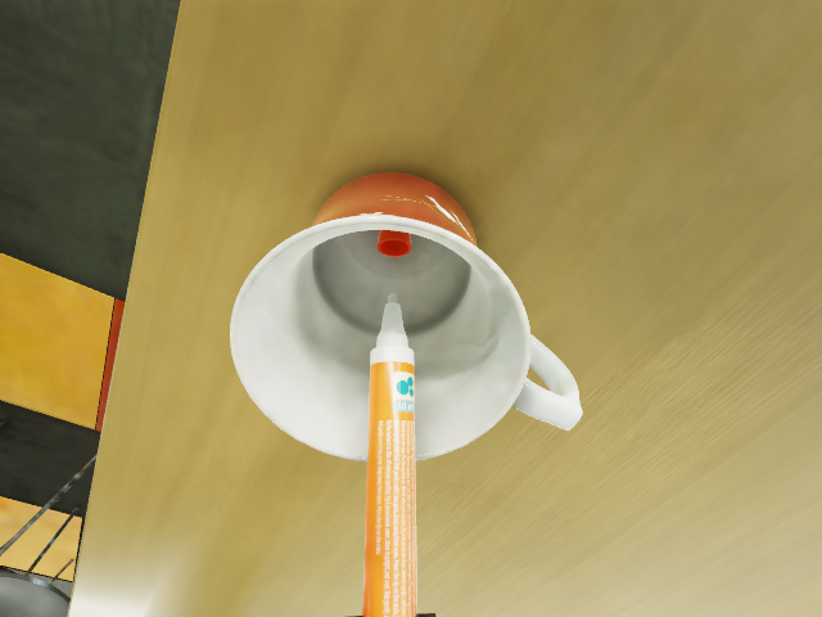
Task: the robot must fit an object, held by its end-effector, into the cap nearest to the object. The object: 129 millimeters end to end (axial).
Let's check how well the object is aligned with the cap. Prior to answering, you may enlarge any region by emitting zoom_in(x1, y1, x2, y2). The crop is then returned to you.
zoom_in(300, 210, 500, 410)
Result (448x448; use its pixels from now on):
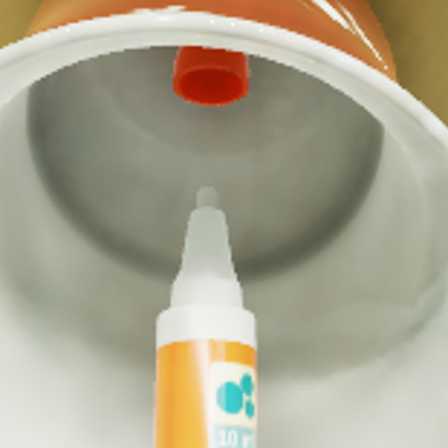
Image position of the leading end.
(207,189)
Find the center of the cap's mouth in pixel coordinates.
(211,86)
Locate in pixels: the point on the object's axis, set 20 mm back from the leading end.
(206,292)
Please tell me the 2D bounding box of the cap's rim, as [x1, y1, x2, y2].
[178, 68, 243, 102]
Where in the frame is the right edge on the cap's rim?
(243,86)
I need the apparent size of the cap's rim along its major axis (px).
65
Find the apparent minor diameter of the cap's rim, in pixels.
34
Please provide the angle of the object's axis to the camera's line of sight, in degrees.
64.1
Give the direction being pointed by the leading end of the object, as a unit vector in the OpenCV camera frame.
[-0.01, -0.92, 0.40]
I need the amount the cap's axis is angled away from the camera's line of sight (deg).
58.5
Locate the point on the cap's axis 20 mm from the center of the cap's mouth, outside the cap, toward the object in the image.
(209,177)
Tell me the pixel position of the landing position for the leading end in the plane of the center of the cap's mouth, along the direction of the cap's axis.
(209,79)
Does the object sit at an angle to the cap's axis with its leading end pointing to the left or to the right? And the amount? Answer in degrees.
0.6° left
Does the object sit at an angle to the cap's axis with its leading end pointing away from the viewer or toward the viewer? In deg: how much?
1.9° away
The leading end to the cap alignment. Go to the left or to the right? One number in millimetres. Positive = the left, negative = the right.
0
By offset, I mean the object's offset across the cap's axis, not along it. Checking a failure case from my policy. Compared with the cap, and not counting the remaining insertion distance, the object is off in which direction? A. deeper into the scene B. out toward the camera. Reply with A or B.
B
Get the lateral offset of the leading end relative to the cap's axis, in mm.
2
